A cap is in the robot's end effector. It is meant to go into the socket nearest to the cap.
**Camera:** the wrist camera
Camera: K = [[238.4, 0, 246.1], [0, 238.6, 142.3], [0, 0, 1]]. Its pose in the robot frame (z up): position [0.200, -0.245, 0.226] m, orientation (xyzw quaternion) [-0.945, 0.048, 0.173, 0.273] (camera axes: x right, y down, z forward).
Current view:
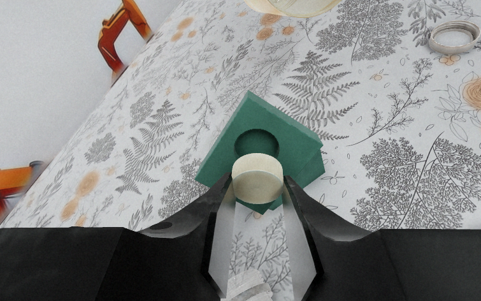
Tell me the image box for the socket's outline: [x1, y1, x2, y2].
[233, 128, 279, 169]
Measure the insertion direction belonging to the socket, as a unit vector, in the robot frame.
[-0.17, 0.84, -0.51]
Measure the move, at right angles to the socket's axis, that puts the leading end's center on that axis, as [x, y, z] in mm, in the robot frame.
[0.9, 2.2, 3.4]
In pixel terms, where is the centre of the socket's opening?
(256, 150)
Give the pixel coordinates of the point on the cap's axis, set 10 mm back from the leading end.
(257, 184)
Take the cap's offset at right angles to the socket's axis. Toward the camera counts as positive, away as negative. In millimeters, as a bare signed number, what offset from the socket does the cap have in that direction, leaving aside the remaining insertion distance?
-4.2
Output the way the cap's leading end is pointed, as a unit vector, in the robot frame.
[-0.06, 0.95, -0.30]
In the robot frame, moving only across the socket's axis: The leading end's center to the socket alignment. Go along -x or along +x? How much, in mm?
+x, 0.9 mm
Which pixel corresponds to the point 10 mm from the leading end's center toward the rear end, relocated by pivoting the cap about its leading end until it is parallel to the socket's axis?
(257, 180)
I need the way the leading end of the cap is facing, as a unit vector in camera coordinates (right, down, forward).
[0.05, -0.65, 0.76]
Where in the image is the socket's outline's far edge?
(257, 169)
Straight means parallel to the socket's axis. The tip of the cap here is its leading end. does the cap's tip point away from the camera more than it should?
no
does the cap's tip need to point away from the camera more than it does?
yes
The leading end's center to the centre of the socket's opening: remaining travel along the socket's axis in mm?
20.1 mm
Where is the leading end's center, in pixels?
(257, 171)
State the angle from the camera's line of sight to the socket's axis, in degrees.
27°
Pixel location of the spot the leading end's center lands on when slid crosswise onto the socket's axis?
(256, 165)
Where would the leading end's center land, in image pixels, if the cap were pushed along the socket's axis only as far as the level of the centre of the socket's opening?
(256, 155)
